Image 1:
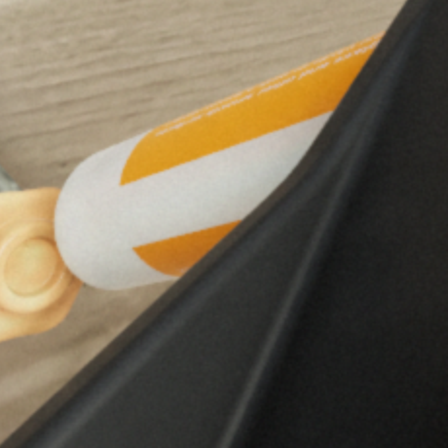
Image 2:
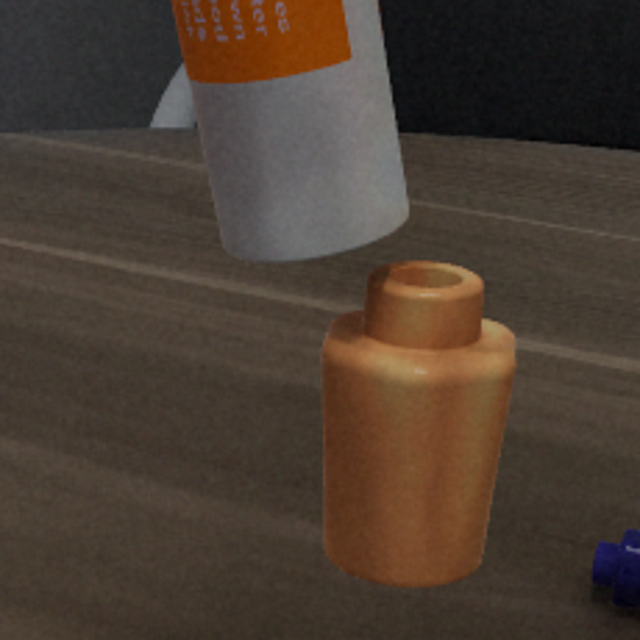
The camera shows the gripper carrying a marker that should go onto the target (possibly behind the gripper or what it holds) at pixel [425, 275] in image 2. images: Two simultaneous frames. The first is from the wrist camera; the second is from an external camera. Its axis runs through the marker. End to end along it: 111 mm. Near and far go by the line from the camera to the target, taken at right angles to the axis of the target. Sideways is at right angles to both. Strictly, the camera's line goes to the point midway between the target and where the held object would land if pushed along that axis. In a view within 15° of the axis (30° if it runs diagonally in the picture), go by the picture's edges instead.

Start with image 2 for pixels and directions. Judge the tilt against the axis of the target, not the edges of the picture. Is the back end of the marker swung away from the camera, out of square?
No
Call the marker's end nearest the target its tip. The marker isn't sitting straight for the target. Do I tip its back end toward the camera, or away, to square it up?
Away
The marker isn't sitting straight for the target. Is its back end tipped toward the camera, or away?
Toward
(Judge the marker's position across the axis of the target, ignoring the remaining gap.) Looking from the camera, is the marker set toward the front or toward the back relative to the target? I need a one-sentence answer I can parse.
It is set toward the back.
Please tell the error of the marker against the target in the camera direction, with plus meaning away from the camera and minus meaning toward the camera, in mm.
+1.0 mm
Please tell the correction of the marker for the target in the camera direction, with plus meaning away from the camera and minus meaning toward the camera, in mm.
-1.0 mm
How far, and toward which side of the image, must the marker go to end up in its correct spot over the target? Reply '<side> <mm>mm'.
right 10.4mm
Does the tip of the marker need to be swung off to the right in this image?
No.
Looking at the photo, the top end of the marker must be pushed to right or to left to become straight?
right
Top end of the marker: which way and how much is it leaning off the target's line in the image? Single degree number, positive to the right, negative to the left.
-13°
